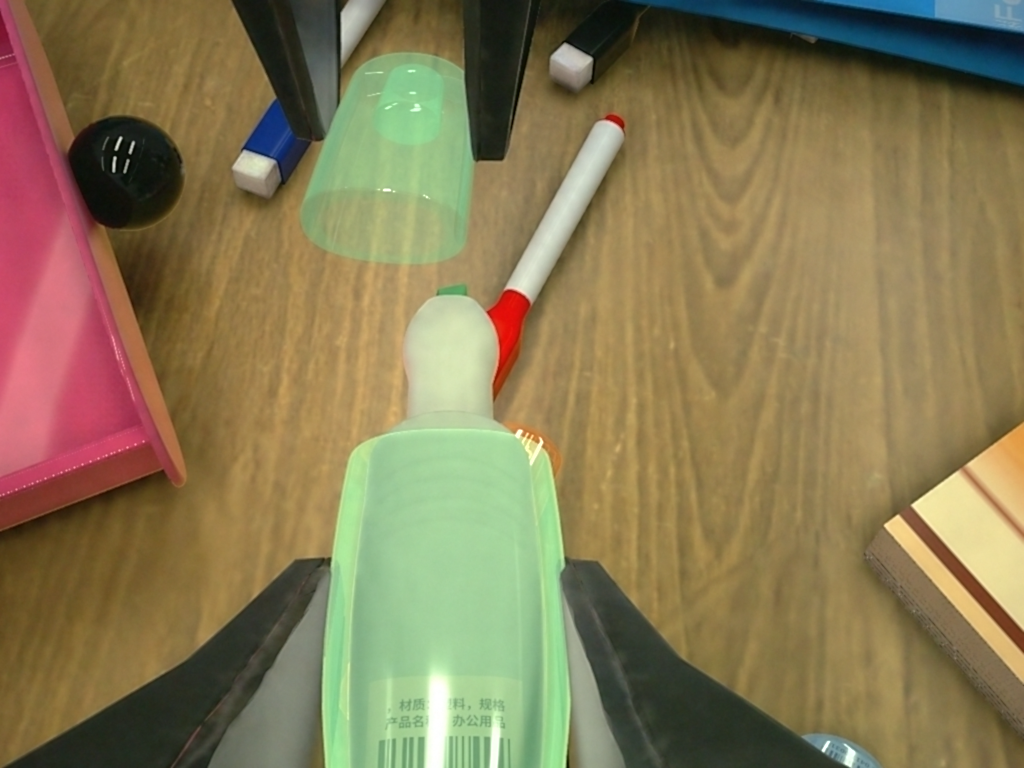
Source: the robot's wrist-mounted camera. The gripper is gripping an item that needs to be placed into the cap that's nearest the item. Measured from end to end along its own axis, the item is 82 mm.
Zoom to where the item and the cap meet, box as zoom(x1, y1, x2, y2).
zoom(210, 140, 630, 560)
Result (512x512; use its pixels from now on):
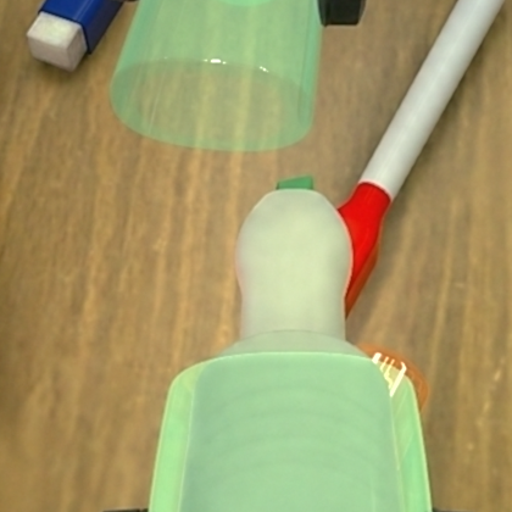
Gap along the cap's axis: 10.7 mm
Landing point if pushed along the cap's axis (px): (305, 114)
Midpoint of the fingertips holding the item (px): (291, 485)
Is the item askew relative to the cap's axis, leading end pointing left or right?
Left
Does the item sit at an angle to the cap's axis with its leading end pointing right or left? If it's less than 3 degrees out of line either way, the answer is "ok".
Left
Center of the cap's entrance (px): (210, 107)
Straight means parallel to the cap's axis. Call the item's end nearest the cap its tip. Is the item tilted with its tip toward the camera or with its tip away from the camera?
It's tilted 5° with its tip away from the camera.
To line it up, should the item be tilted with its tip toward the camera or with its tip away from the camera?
Tilt it 5° with its tip toward the camera.
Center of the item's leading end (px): (295, 177)
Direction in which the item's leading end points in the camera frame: [-0.02, -0.73, 0.69]
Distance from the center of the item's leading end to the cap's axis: 11.7 mm
